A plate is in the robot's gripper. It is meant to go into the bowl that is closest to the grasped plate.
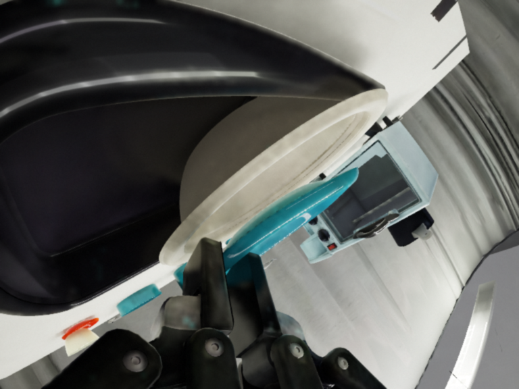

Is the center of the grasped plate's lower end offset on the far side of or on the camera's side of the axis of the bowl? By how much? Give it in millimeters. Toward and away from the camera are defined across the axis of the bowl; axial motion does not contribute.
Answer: Can't tell exactly from this view: probably between 19.0 mm to the camera's side and 2.0 mm to the far side. A closer look or another angle would help.
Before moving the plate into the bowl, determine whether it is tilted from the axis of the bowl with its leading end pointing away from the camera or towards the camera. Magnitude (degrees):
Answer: 5.9 degrees away
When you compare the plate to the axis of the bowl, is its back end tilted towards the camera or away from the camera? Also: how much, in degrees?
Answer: 5.9 degrees towards
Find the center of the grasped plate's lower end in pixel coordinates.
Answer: (270, 216)
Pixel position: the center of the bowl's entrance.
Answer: (283, 189)
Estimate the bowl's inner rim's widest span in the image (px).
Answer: 245
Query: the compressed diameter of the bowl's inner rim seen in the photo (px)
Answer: 34
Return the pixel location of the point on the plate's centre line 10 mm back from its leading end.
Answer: (281, 231)
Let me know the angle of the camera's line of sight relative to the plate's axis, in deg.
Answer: 80.8
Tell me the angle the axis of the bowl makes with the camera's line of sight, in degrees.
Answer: 83.6
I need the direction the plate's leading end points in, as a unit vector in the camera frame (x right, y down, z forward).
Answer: [-0.57, -0.78, 0.26]
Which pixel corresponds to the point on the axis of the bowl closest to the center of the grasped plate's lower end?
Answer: (292, 201)
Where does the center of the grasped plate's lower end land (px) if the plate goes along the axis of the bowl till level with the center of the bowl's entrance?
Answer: (261, 203)
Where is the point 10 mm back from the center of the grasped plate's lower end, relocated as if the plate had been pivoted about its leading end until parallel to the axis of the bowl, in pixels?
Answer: (281, 231)
